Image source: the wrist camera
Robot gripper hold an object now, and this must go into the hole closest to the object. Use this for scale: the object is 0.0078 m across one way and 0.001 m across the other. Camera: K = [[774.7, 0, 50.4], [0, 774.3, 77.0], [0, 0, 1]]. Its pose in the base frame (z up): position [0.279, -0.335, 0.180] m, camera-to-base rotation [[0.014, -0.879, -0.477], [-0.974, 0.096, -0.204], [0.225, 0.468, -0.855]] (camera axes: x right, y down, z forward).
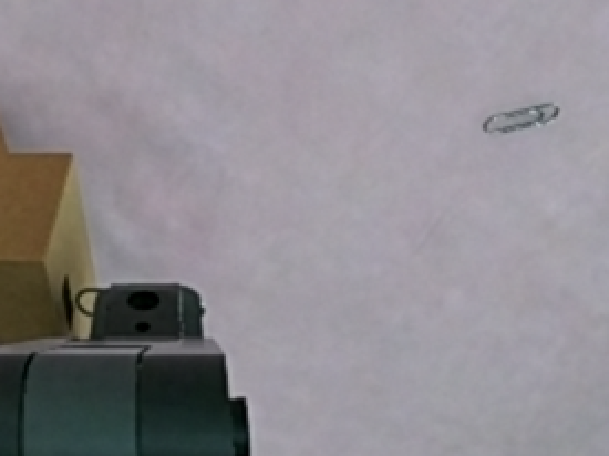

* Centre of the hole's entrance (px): (68, 302)
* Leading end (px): (75, 301)
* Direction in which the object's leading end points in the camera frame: [-0.97, 0.03, 0.25]
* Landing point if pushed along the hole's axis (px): (70, 301)

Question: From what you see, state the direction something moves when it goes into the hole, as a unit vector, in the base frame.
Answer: [-0.16, 0.90, -0.41]

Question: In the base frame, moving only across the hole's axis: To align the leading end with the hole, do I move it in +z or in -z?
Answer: +z

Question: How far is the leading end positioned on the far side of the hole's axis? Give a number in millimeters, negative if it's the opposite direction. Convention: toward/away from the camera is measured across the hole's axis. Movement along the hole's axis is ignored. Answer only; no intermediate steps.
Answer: +2.1

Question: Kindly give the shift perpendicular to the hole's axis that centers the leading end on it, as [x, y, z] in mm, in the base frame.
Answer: [1.3, 0.9, 1.5]

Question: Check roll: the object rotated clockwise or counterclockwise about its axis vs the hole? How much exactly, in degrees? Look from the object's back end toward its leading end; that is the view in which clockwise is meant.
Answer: Can't tell exactly from this view: somewhere between 24 degrees clockwise and 5 degrees counterclockwise. A closer look or another angle would help.

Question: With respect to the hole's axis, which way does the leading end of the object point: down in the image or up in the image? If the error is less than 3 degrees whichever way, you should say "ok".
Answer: ok
